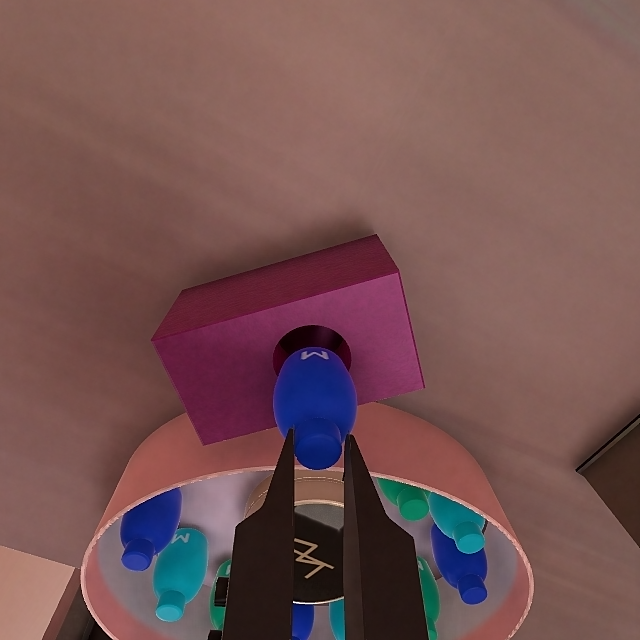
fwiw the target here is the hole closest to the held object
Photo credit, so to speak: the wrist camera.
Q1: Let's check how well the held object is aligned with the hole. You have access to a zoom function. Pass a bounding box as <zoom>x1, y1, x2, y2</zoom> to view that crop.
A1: <zoom>250, 240, 460, 450</zoom>
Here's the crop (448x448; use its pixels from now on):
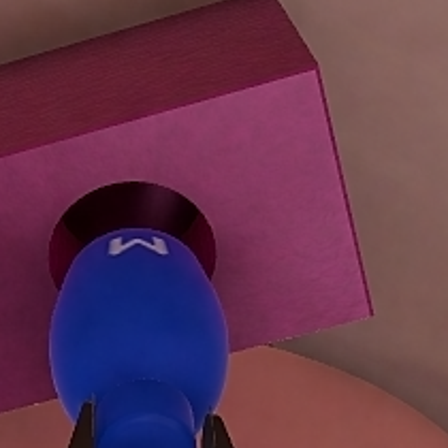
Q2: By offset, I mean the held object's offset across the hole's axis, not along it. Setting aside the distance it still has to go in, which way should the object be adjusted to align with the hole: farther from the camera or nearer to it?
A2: Nearer
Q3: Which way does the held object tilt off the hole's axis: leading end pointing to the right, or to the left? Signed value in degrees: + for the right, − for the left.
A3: 0
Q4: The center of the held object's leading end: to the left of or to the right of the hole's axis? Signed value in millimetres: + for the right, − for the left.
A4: 0.1
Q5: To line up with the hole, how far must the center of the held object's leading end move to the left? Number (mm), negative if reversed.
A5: 0.1
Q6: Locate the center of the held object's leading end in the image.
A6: (135, 286)
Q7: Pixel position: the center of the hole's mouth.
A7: (132, 257)
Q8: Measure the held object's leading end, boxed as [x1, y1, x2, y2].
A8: [64, 224, 205, 344]
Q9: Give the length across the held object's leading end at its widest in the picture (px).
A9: 141
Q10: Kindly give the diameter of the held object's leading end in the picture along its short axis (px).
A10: 119
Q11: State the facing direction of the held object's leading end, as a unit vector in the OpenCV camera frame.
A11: [-0.05, -0.42, 0.90]
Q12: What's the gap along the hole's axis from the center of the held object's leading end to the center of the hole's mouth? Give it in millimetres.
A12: 1.2 mm
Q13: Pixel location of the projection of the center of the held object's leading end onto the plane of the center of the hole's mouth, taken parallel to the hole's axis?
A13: (134, 282)
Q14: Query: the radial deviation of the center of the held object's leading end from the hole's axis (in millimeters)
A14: 4.8
